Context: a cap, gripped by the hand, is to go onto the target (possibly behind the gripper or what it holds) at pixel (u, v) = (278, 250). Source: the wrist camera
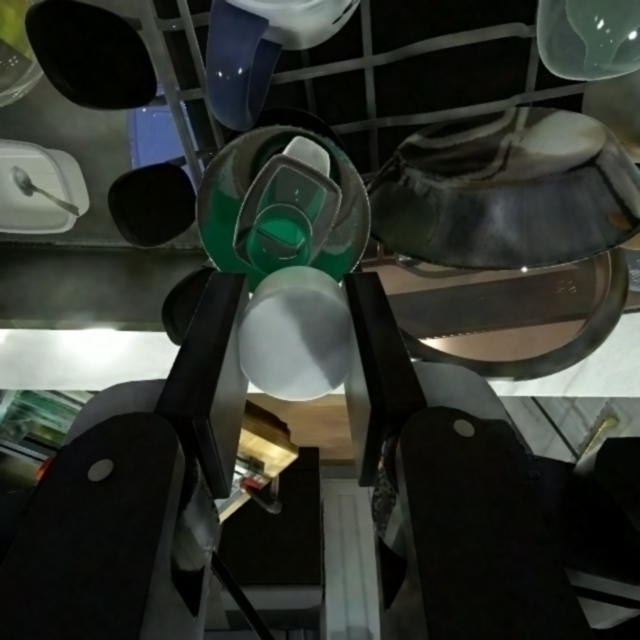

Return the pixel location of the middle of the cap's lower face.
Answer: (299, 315)
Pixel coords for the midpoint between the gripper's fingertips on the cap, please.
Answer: (298, 306)
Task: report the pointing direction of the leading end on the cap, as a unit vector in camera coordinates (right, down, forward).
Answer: [-0.03, -0.35, 0.94]
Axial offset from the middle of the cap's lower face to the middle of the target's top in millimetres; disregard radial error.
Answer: 35.7 mm
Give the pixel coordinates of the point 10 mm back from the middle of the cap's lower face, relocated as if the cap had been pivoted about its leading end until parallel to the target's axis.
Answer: (298, 340)
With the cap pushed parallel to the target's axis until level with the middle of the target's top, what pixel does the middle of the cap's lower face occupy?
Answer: (303, 257)
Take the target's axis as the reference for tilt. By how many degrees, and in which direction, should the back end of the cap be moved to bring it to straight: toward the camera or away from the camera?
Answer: 11.1°, away from the camera
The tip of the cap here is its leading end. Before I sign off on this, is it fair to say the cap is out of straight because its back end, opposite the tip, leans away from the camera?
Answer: No
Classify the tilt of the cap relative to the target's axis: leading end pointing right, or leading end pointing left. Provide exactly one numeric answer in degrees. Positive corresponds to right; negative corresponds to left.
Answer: 1.4
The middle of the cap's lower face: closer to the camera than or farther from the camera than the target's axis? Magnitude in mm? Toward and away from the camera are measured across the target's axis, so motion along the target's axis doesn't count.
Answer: 1.2 mm farther
